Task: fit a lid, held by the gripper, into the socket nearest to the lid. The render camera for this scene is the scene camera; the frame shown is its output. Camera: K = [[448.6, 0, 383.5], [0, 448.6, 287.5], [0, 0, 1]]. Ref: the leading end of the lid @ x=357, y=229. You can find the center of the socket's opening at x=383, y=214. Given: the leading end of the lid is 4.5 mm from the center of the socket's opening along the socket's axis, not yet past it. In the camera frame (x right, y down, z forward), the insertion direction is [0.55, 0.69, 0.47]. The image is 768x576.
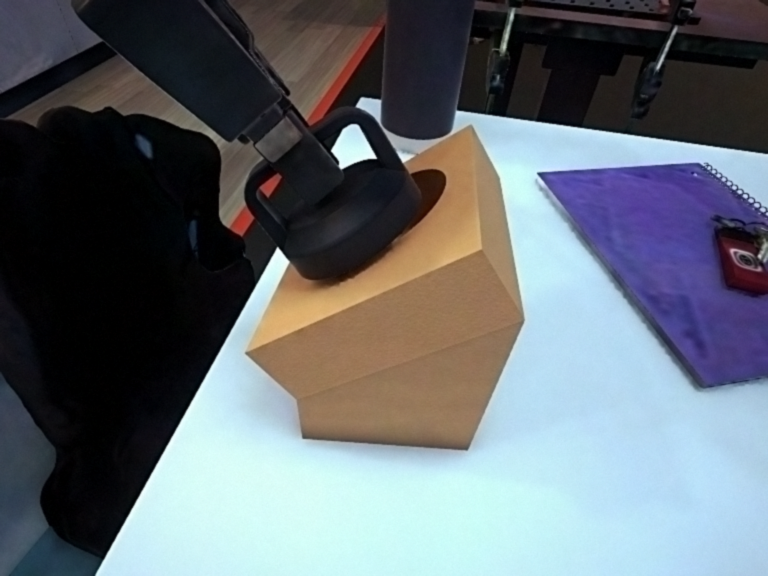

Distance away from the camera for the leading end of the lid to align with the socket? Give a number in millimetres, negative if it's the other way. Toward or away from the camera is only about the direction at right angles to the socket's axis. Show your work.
Leading end at x=357, y=229, socket at x=383, y=214
Gap along the axis ≈ 4.5 mm
Pushed straight in, it lands at x=362, y=236
Its miss has a component of 5.2 px closer to the camera
Scale that way ≈ 0.68 px/mm
Offset = 5.2 / 0.68 = 7.6 mm
So: 7.6
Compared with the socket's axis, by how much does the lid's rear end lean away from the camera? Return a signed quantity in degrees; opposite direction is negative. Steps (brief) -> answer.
If it were straight, the lid would be seen about 70° from end-on
It's seen about 68° from end-on
Its rear end leans 70 - 68 = 2° closer to the camera, so its leading end points farther from the camera
So: -2
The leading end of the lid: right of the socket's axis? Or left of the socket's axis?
left
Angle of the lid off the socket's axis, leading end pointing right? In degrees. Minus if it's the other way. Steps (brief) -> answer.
Leading end at x=357, y=229
20 mm back along its center line: x=336, y=199
If it were straight, that would be at x=334, y=199
The difference has a component of 1.6 px right
At about 2.0 px/mm, that's 1.6 / 2.0 = 0.8 mm
Its rear end leans asin(0.8 / 20) = 2° that way, so its leading end points left
So: -2
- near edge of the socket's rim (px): x=402, y=235
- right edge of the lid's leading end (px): x=417, y=188
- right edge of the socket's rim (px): x=441, y=170
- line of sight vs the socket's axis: 69 deg
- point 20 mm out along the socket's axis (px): x=362, y=184
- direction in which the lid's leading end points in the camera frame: [0.51, 0.70, 0.49]
